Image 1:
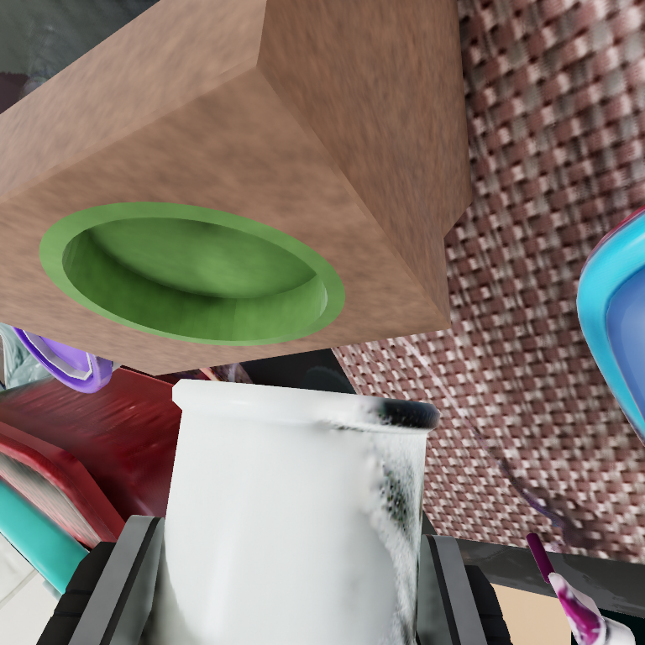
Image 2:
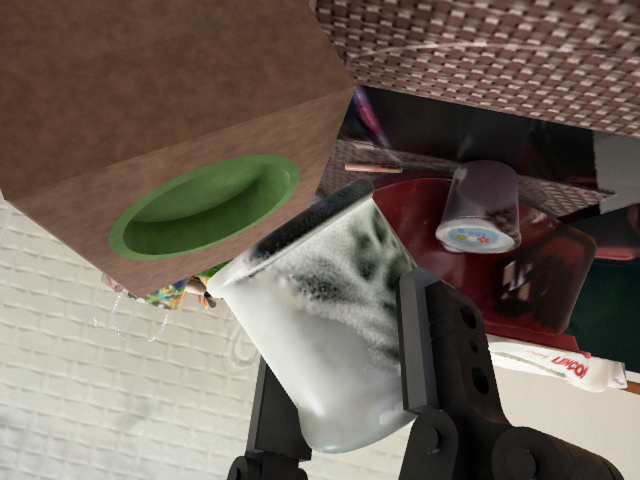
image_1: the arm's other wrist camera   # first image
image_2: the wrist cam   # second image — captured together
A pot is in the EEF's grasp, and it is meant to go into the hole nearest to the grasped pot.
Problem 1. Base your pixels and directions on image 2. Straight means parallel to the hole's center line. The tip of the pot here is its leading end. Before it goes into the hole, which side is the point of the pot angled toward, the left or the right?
It's angled toward the left.

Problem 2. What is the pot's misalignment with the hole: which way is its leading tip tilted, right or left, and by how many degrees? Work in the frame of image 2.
Left, 9 degrees

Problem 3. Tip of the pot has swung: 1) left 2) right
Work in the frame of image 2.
1

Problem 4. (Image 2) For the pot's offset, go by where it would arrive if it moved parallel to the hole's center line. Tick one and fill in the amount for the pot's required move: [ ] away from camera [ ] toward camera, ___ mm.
Away from camera, 20.7 mm

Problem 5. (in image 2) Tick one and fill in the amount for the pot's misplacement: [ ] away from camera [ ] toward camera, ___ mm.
Toward camera, 20.7 mm

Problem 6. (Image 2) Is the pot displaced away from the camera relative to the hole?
No

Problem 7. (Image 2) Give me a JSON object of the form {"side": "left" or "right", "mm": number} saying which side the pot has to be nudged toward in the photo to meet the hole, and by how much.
{"side": "left", "mm": 21.4}

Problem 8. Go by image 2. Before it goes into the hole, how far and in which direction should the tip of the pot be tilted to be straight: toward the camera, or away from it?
11° away from the camera

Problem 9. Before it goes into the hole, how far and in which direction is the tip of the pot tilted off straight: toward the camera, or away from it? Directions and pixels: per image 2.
11° toward the camera
